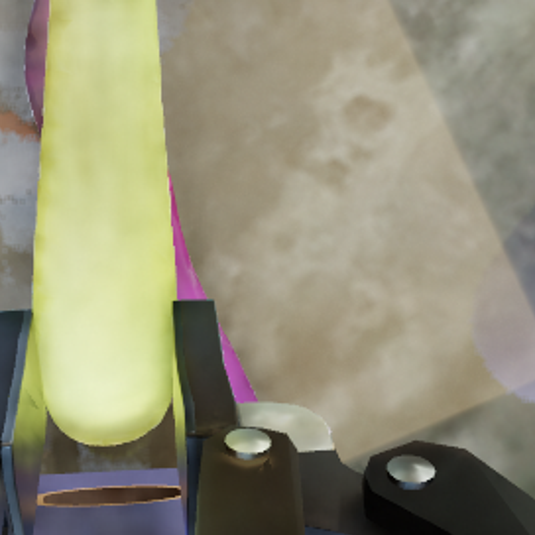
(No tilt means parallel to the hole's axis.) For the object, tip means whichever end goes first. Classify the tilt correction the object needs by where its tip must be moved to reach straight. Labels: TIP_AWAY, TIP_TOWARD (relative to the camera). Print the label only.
TIP_TOWARD
